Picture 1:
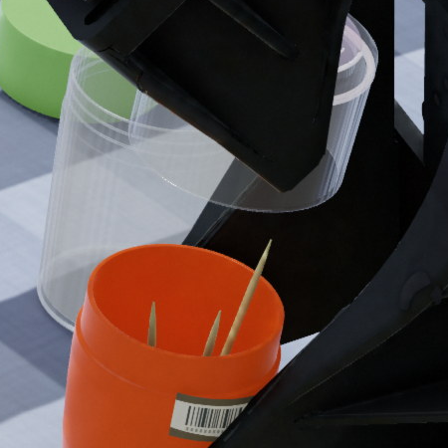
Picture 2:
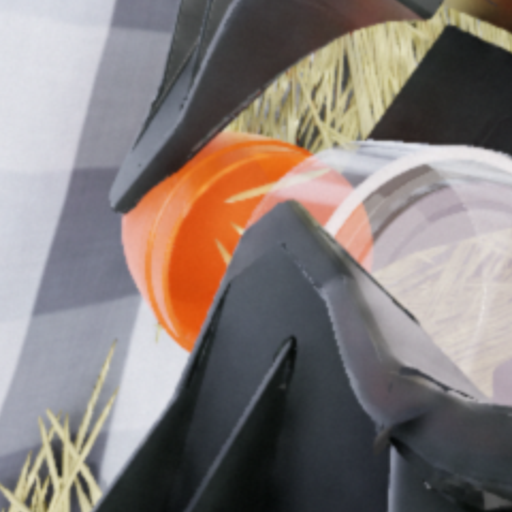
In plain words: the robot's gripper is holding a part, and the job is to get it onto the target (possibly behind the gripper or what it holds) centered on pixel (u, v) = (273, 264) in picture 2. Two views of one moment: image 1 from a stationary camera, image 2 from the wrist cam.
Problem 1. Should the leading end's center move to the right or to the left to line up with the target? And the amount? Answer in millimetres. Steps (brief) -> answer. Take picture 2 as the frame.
Leading end at [365, 288], target at [273, 264]
Gap along the axis ≈ 38.1 mm
Pushed straight on, it lands at [285, 239]
Its miss has a component of 11.6 px to the right
Scale that way ≈ 4.74 px/mm
Offset = 11.6 / 4.74 = 2.4 mm
Final answer: left, 2.4 mm
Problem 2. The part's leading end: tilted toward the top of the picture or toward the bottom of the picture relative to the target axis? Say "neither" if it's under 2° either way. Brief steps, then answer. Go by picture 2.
Leading end at [365, 288]
30 mm back along its center line: [464, 329]
If it were straight, that would be at [458, 345]
The difference has a component of 14.7 px toward the top of the picture
At about 7.55 px/mm, that's 14.7 / 7.55 = 1.9 mm
Its tail end leans asin(1.9 / 30) = 4° that way, so its leading end points toward the bottom of the picture
Final answer: down
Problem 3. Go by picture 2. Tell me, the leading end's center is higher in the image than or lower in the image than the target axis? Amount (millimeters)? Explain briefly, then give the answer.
Leading end at [365, 288], target at [273, 264]
Gap along the axis ≈ 38.1 mm
Pushed straight on, it lands at [285, 239]
Its miss has a component of 23.0 px toward the top of the picture
Scale that way ≈ 5.07 px/mm
Offset = 23.0 / 5.07 = 4.5 mm
Final answer: higher, 4.5 mm
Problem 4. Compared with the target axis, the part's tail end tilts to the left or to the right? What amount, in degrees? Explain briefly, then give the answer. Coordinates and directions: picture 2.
Leading end at [365, 288]
30 mm back along its center line: [464, 329]
If it were straight, that would be at [458, 345]
The difference has a component of 5.7 px to the right
At about 6.42 px/mm, that's 5.7 / 6.42 = 0.9 mm
Its tail end leans asin(0.9 / 30) = 2° that way, so its leading end points to the left
Final answer: right, 2°
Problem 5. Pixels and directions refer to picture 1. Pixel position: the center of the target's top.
[186, 299]
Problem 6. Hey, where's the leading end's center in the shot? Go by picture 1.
[235, 153]
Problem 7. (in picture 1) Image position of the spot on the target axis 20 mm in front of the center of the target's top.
[200, 225]
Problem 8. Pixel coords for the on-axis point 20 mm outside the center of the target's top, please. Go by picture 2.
[310, 289]
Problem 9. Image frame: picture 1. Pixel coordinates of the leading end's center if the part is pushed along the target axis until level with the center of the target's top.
[206, 296]
